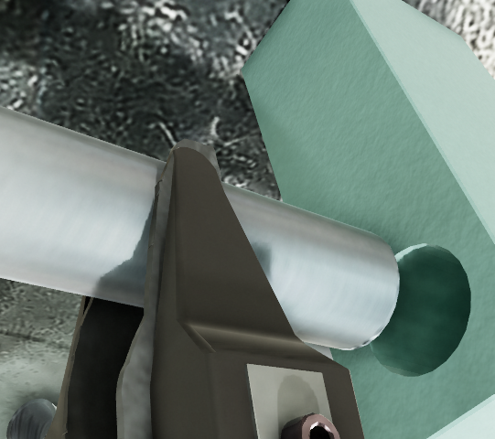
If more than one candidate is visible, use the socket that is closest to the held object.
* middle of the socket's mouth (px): (413, 308)
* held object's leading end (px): (352, 289)
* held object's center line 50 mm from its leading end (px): (93, 218)
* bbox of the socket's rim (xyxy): [365, 243, 470, 376]
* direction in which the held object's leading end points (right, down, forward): [0.83, 0.25, 0.50]
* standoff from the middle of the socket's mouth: 4 mm
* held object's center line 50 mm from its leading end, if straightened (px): (90, 206)
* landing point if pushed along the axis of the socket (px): (367, 294)

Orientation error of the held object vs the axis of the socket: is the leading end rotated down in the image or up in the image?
up

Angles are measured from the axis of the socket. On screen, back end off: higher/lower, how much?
Lower, 2°

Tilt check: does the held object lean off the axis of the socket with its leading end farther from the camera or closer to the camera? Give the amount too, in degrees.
farther, 3°

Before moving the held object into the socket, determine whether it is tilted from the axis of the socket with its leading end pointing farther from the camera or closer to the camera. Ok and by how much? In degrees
farther, 3°

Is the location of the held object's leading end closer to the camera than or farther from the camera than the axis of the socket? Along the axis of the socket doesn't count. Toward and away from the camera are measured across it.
farther

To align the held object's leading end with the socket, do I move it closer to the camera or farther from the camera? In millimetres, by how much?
closer, 12 mm
